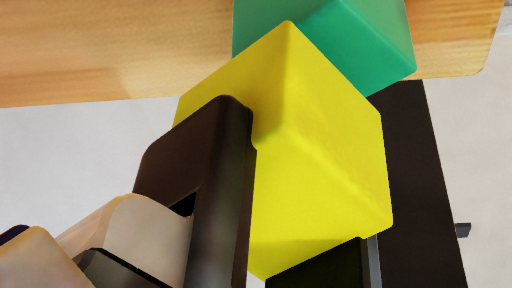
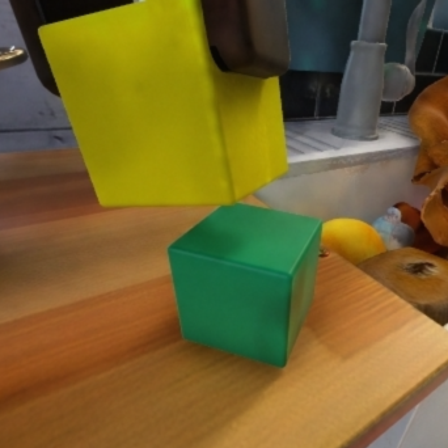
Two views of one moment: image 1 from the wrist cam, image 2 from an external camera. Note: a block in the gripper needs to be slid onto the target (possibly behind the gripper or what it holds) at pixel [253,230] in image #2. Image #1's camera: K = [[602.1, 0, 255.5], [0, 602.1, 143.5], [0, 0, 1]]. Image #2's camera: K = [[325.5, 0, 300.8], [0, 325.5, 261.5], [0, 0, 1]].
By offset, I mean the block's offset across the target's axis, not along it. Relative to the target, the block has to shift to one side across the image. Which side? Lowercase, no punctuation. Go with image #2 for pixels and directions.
right
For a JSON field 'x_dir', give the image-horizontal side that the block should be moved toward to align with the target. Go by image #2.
right
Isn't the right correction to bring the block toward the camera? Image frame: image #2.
No
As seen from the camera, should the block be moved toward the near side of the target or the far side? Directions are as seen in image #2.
far
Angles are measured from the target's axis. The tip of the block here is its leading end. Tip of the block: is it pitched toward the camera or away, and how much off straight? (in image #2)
Toward, 10°
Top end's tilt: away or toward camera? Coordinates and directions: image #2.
away
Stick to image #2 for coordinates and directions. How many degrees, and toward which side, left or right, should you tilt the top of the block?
8 degrees, right
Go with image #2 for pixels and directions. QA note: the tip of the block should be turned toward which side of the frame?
Left
